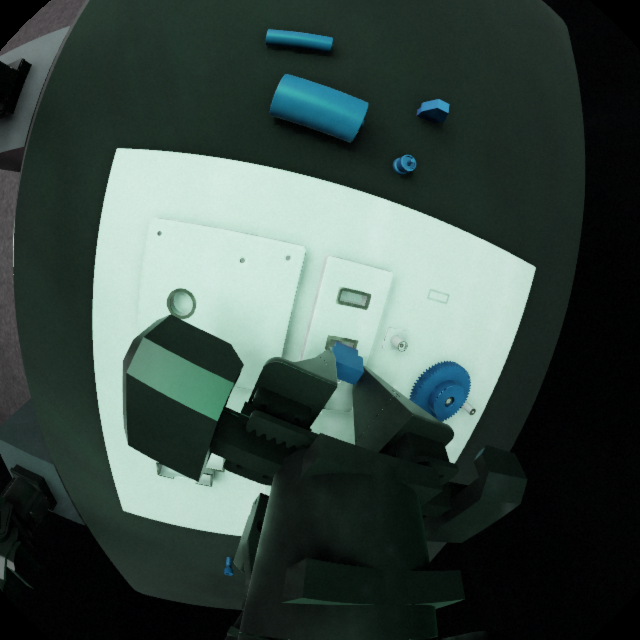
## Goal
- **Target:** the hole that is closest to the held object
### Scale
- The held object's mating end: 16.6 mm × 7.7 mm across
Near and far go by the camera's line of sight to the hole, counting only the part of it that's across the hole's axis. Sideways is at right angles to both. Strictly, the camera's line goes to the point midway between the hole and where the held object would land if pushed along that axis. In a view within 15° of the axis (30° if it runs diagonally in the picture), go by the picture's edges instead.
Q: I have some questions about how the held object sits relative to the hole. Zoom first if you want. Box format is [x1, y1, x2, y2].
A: [290, 320, 390, 420]
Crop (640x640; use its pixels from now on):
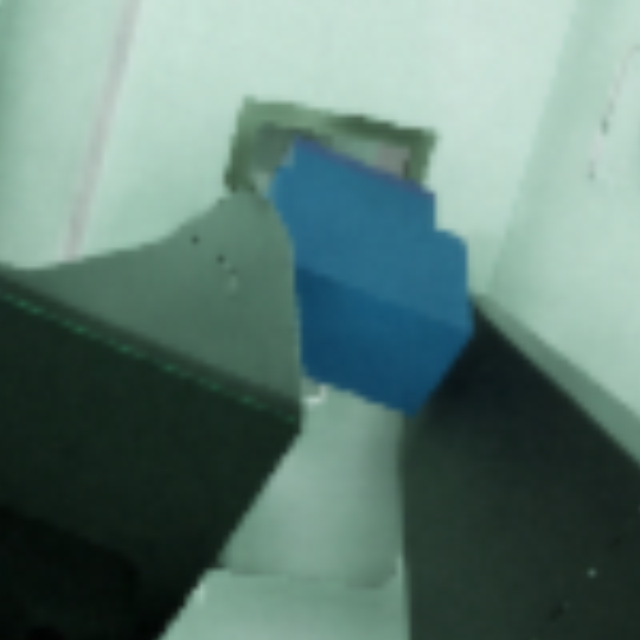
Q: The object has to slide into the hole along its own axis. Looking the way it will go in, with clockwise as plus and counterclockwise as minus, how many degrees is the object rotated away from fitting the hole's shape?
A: +6.1°
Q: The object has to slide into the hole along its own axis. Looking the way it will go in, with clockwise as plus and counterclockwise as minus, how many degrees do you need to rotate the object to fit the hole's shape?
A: -6.1°
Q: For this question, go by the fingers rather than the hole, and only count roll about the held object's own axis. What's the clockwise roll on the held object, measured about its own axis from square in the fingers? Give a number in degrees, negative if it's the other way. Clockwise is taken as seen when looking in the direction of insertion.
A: -2.8
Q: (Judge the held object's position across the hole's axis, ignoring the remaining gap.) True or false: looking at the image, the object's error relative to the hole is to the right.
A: True
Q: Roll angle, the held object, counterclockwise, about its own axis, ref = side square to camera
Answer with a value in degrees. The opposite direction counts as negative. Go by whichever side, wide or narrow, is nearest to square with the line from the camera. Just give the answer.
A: -23.6
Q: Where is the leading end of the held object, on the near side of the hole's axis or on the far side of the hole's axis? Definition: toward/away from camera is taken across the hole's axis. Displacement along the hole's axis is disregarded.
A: Near side
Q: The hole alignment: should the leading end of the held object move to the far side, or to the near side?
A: Far side
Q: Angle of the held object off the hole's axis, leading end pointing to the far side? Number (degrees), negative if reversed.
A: -1.4
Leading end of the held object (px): [351, 191]
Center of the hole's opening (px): [324, 175]
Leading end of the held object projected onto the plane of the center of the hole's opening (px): [326, 151]
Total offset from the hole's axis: 3.0 mm
